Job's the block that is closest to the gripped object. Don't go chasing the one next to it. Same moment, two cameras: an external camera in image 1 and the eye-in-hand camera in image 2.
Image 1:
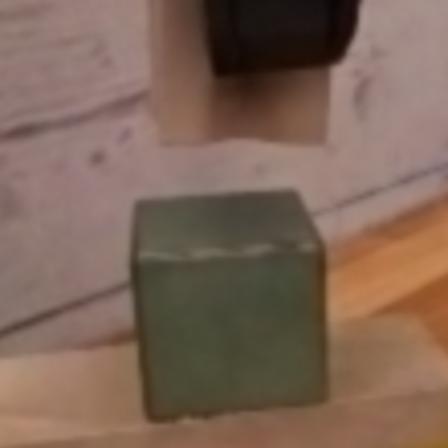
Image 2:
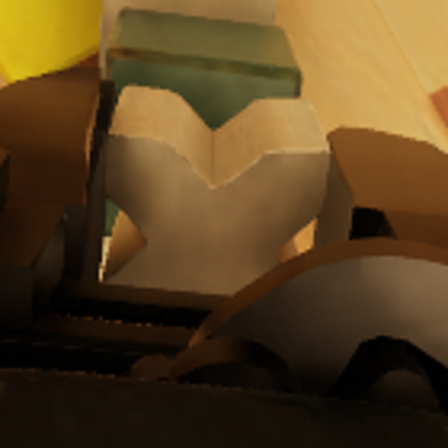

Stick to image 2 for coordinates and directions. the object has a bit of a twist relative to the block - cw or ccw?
ccw
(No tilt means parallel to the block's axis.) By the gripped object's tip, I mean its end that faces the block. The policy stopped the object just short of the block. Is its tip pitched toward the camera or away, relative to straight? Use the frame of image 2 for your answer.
Its tip is pitched away from the camera.
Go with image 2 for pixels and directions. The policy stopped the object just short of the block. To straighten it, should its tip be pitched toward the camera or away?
Its tip should be pitched toward the camera.
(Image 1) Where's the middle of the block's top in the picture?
[221, 217]
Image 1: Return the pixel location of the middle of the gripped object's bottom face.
[233, 127]
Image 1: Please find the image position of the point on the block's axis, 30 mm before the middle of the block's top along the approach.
[211, 30]
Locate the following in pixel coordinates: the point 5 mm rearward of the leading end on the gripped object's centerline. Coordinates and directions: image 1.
[234, 95]
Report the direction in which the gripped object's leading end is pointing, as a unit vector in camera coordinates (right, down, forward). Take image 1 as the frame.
[-0.03, 0.94, 0.34]
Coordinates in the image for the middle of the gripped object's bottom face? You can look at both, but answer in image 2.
[208, 181]
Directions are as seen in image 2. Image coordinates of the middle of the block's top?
[191, 157]
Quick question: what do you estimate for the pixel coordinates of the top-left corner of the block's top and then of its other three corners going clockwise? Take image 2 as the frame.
[105, 46], [306, 72], [274, 262], [83, 237]
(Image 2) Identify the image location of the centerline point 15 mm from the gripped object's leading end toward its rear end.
[208, 220]
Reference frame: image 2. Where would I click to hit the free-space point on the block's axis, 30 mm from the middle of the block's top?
[190, 244]
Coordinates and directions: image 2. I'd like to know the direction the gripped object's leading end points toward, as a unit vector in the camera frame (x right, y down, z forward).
[0.06, -0.21, 0.98]
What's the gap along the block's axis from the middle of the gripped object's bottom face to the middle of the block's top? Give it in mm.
15.3 mm
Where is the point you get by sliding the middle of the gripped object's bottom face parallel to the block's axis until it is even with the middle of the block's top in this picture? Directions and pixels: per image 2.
[207, 142]
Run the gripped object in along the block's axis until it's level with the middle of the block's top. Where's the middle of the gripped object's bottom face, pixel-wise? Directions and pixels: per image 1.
[238, 220]
